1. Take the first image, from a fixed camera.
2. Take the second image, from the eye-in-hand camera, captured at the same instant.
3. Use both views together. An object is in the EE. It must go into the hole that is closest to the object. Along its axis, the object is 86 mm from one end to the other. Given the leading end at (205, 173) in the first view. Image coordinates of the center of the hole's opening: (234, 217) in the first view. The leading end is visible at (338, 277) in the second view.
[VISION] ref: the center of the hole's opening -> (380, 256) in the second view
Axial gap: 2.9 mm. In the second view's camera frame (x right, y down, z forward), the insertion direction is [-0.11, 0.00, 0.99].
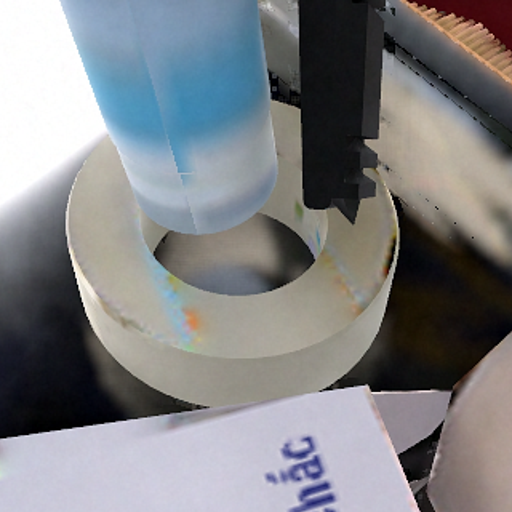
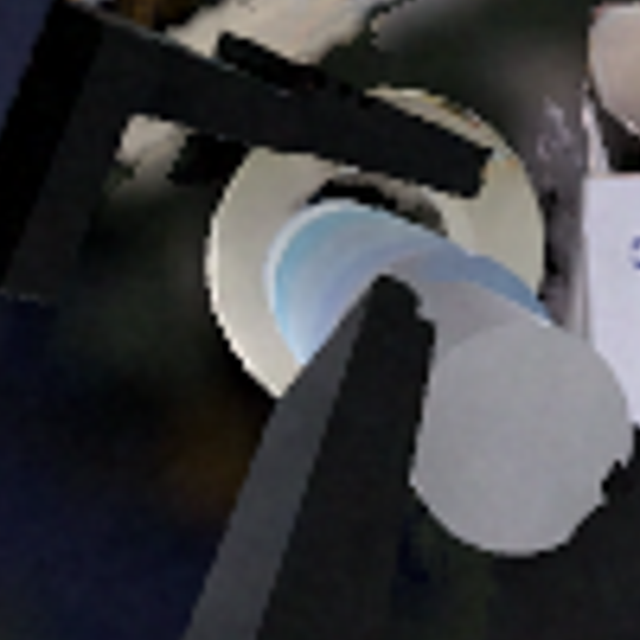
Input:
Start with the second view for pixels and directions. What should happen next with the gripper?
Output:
Tilt the object's rear end 7 degrees toward the top of the picture, pivoting on its leading end. Move the object 0.0064 m right and 0.0029 m toward the top of the picture. Then guide it straight in.
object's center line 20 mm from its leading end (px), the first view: (181, 80)
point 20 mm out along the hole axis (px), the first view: (232, 124)
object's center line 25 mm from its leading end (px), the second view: (370, 304)
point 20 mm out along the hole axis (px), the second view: (406, 255)
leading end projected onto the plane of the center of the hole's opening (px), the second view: (336, 276)
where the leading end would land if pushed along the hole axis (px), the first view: (205, 185)
